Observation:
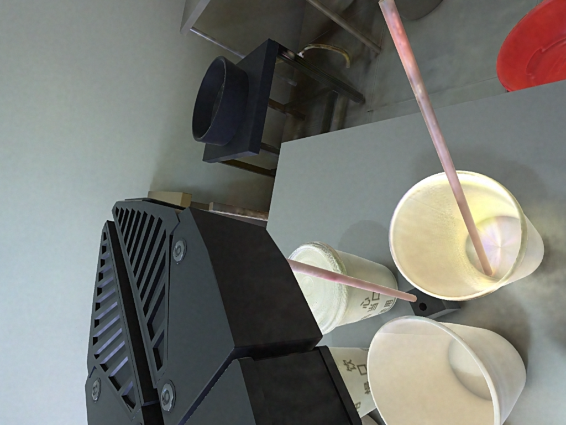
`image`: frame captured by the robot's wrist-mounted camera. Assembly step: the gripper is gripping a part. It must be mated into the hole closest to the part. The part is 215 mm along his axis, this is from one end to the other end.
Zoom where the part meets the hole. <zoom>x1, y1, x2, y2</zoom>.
<zoom>370, 250, 470, 350</zoom>
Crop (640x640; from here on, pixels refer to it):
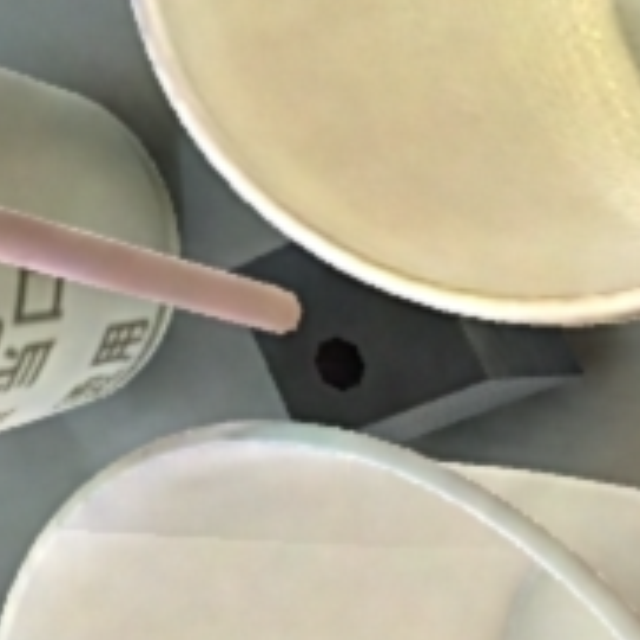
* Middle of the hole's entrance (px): [339, 363]
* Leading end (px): [280, 310]
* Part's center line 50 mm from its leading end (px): [75, 254]
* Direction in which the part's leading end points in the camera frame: [0.74, 0.31, 0.61]
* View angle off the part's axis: 25.4 degrees
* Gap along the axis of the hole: 2.1 cm
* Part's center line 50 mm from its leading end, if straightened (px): [40, 313]
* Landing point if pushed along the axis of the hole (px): [364, 310]
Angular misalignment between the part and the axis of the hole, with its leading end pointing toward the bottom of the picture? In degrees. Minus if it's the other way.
+7.0
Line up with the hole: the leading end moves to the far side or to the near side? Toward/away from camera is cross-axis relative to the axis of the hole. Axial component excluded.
Far side
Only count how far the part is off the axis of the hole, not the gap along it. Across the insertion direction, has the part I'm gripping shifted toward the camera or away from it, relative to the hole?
It has shifted toward the camera.
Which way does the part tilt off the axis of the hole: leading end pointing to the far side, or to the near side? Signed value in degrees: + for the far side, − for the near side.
+5.9
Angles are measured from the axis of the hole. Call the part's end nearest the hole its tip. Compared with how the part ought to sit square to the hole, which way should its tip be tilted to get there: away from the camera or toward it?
Toward it
